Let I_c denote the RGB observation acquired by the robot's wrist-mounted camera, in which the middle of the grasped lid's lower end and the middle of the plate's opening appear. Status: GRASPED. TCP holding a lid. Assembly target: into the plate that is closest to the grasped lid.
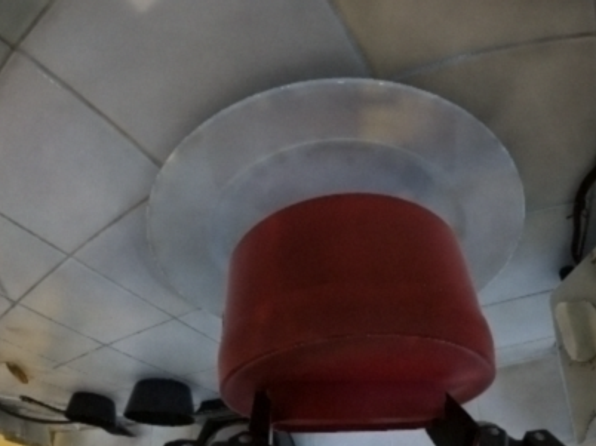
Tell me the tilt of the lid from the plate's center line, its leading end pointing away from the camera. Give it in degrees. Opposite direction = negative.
+1
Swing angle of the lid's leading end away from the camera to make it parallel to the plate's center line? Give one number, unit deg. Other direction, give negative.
-1
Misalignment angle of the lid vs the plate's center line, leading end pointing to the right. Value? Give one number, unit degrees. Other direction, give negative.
-1
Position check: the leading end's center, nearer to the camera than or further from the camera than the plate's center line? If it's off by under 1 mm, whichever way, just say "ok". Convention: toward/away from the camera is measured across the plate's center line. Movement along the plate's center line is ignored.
nearer
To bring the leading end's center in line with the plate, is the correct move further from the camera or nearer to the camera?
further
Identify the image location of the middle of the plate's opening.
[339, 256]
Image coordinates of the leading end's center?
[346, 281]
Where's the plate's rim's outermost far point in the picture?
[347, 335]
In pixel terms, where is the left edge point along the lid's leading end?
[232, 293]
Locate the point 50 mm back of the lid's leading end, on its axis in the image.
[354, 374]
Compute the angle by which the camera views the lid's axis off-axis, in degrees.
55 degrees
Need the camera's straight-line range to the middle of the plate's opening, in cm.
20.9 cm
